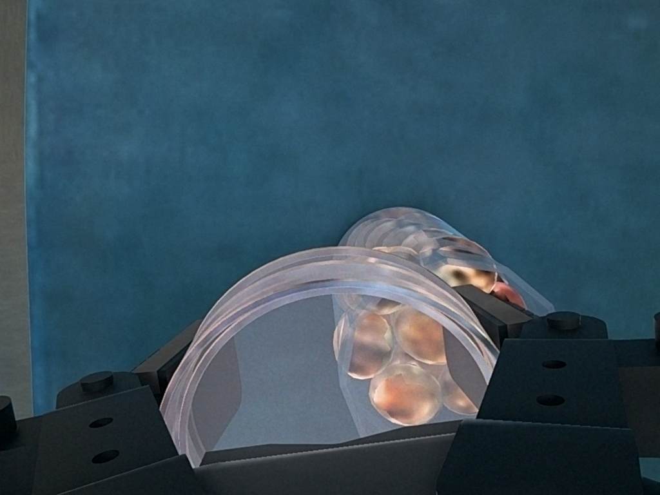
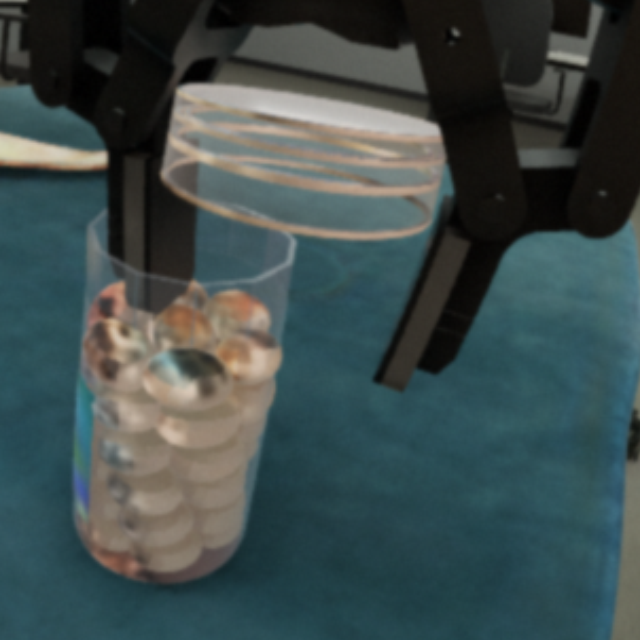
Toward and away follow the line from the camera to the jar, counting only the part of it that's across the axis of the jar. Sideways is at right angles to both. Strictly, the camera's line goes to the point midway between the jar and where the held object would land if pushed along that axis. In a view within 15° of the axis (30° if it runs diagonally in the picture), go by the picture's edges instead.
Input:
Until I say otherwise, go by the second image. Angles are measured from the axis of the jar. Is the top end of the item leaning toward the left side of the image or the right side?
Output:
Right side
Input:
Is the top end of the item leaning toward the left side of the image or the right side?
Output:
Right side
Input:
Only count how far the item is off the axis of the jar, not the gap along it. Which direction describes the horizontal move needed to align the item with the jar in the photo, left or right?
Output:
Left
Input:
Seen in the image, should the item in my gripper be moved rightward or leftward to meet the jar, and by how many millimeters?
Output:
Leftward, 21.1 mm
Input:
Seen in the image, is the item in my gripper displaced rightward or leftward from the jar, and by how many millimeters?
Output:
Rightward, 21.1 mm
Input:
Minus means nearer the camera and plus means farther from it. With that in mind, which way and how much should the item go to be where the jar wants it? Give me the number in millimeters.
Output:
+13.6 mm
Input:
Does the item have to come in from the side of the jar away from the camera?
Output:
No
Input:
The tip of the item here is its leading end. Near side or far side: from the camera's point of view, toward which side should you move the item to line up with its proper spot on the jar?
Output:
Far side
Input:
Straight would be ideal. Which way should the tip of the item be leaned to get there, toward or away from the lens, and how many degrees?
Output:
Away from the lens, 6°
